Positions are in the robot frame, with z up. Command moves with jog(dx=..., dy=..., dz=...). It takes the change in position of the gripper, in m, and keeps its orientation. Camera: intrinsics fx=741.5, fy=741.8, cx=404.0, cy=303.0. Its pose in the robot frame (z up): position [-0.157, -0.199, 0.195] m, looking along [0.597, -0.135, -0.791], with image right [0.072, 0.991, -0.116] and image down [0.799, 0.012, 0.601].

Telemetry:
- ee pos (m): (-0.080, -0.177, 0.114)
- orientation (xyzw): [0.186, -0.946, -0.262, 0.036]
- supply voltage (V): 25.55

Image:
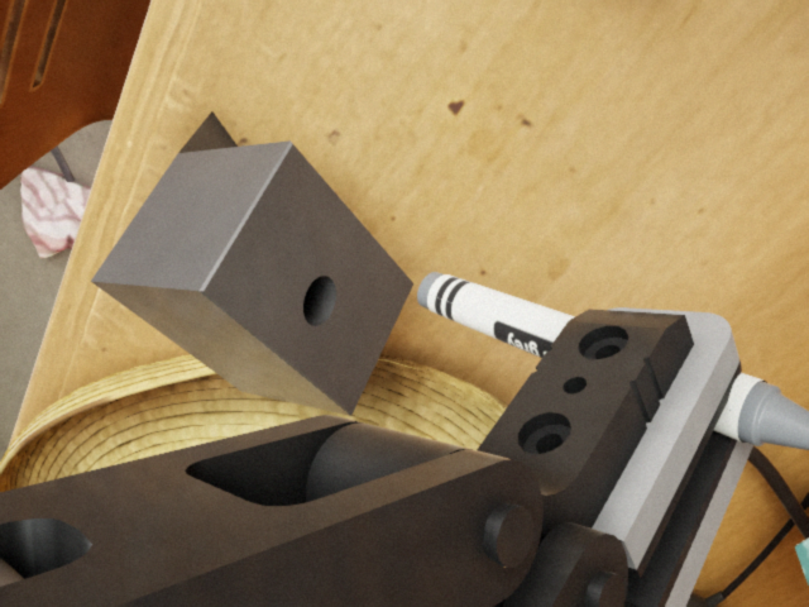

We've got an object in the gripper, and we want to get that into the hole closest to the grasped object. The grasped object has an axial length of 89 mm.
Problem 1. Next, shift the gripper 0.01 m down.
jog(dx=0.000, dy=0.000, dz=-0.010)
